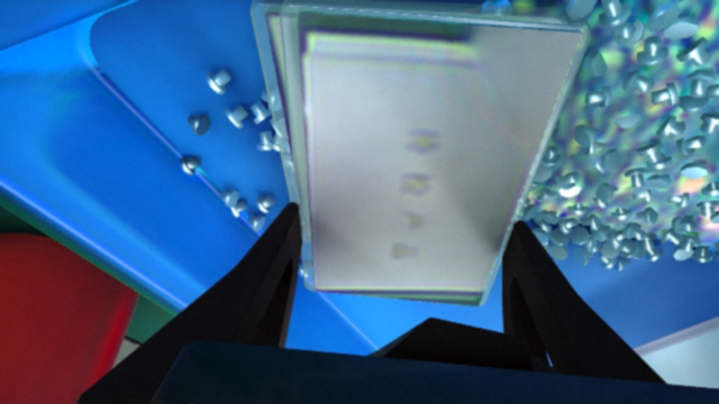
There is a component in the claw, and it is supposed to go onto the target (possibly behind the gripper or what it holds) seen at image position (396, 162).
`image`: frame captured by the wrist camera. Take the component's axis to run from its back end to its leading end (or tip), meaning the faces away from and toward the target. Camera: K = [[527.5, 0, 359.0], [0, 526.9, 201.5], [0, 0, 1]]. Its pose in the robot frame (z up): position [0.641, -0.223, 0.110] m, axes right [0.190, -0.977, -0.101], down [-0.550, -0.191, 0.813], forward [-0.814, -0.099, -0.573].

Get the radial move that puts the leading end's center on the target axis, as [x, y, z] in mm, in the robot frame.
[-0.6, 3.9, 0.0]
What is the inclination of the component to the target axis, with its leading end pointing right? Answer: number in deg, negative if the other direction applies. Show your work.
Leading end at [409, 189]
10 mm back along its center line: [407, 218]
If it were straight, that would be at [407, 221]
The difference has a component of 0.5 px right
At about 4.05 px/mm, that's 0.5 / 4.05 = 0.1 mm
Its back end leans asin(0.1 / 10) = 1° that way, so its leading end points left
=> -1
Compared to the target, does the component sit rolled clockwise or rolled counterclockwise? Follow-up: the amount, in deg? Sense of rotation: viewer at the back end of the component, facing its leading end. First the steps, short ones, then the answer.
Across its leading end, its midline runs from [296, 179] to [523, 199]
Matched to the target, that would run from [296, 182] to [524, 196]
So it's rolled about 2° clockwise
=> 2° clockwise
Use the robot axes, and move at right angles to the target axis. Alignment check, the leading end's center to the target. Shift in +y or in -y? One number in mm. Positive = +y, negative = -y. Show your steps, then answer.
Move right ≈ -3.9 mm, along [0.21, -0.98, 0.00]
Move away from the camera ≈ -0.3 mm, along [-0.98, -0.21, 0.00]
y: -3.9 × -0.98 + -0.3 × -0.21 = 3.9 mm
=> 3.9
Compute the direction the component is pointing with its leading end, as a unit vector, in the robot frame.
[-0.12, -0.01, -0.99]
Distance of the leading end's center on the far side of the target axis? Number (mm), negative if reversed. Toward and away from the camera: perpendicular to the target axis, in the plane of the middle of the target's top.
0.3
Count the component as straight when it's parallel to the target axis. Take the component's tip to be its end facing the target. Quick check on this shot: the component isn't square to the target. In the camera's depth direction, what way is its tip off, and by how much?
Away from the camera, 7°
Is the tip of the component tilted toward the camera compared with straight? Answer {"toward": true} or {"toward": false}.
{"toward": false}
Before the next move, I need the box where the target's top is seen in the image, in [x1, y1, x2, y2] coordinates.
[244, 0, 574, 258]
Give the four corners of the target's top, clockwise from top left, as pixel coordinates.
[244, 0], [574, 16], [485, 258], [297, 243]
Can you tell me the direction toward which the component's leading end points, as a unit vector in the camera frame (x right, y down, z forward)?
[0.09, -0.74, 0.67]
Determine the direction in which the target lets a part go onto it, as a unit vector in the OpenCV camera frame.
[0.10, -0.81, 0.57]
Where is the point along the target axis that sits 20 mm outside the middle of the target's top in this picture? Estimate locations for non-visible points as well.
[391, 224]
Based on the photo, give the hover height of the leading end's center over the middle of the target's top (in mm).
8.5
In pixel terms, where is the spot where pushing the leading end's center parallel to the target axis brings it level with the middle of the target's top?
[410, 164]
